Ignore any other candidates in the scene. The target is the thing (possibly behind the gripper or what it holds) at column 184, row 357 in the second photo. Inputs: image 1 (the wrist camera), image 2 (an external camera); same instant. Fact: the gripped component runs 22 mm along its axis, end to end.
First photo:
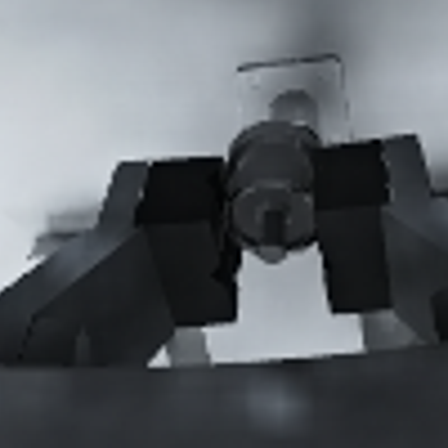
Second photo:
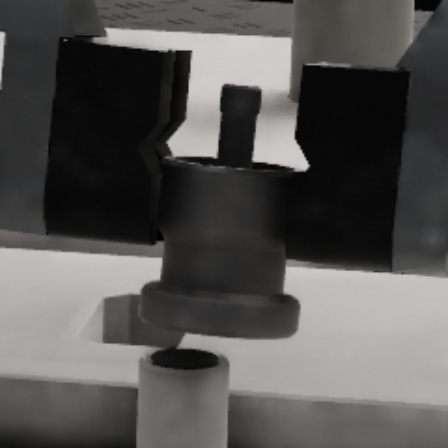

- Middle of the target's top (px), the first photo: (295, 147)
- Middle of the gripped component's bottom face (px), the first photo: (276, 160)
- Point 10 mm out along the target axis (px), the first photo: (296, 175)
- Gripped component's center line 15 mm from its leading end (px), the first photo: (273, 221)
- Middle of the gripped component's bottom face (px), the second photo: (217, 327)
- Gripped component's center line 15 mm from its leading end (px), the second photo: (234, 163)
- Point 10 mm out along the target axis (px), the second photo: (188, 251)
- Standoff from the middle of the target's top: 2.9 mm
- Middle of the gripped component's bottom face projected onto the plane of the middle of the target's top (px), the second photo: (216, 358)
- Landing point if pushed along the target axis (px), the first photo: (276, 153)
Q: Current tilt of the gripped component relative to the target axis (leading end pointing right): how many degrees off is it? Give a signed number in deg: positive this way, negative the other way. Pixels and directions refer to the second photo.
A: -4
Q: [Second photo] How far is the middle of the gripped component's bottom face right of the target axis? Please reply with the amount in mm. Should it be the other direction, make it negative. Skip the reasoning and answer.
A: 2.9
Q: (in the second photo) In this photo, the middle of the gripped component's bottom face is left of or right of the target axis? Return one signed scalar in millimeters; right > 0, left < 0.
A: 2.9
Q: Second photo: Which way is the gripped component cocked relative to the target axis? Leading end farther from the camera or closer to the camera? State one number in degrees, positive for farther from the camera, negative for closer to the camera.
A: -9
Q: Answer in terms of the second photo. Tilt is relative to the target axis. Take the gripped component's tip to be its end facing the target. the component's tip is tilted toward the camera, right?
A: yes
